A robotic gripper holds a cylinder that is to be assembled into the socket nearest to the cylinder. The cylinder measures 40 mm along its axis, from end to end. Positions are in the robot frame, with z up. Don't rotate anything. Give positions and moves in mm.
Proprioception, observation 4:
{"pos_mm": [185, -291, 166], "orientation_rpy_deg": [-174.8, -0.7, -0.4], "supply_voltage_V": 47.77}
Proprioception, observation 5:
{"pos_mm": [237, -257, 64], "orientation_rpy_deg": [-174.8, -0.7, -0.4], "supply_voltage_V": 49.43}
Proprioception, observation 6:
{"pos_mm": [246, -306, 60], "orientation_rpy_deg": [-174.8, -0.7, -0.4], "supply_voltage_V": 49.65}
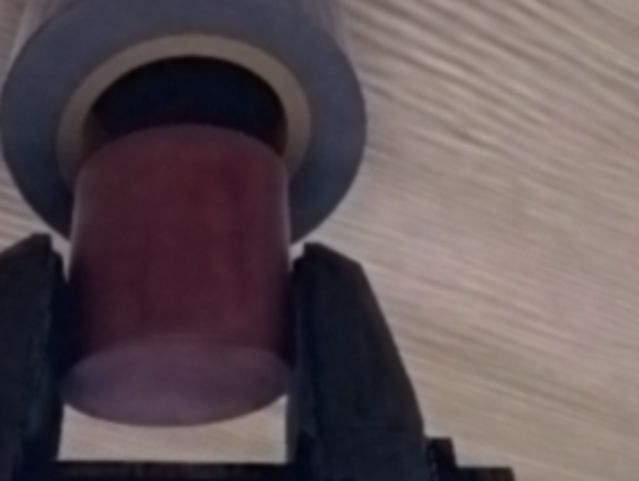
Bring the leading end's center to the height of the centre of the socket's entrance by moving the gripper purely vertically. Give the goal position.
[246, -306, 52]

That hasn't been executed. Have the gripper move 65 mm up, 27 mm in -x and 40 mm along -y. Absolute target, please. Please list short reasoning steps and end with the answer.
Now at [246, -306, 60]
Move by [-27, -40, 65]
x: 246 - 27 = 219
y: -306 - 40 = -346
z: 60 + 65 = 125
=> [219, -346, 125]
